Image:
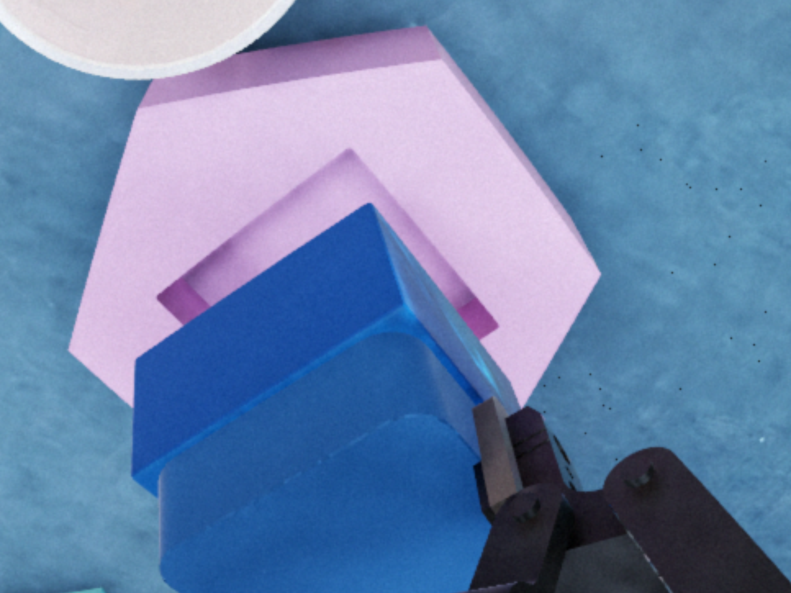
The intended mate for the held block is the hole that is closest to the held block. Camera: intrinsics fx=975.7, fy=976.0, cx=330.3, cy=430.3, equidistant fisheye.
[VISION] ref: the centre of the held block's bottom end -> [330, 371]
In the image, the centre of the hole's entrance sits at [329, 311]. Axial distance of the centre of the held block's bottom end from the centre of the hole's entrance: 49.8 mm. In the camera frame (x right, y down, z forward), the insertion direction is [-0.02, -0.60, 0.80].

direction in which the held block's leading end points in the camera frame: [-0.13, -0.67, 0.73]
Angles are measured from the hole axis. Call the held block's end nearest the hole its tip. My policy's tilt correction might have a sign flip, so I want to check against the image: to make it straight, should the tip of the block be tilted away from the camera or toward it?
The tip should be tilted away from the camera.
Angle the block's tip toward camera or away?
away
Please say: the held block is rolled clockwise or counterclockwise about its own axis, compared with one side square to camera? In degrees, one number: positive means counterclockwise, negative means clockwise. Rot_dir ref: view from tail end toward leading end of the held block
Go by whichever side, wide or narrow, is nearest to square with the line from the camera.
26
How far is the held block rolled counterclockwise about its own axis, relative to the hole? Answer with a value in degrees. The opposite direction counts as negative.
-4
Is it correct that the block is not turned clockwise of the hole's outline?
No
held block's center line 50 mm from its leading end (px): [362, 530]
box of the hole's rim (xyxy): [154, 146, 500, 449]
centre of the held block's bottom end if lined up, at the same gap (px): [332, 413]
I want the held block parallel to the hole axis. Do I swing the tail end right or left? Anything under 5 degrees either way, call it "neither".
left
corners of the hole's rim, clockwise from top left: [154, 297], [349, 146], [500, 326], [312, 449]
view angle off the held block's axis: 40 degrees
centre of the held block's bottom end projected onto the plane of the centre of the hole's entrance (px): [327, 273]
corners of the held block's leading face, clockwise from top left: [132, 360], [370, 200], [512, 383], [299, 506]
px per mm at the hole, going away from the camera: 3.0
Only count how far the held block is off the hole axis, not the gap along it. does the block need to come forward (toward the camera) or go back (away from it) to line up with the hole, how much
back, 12.2 mm
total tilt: 9 degrees
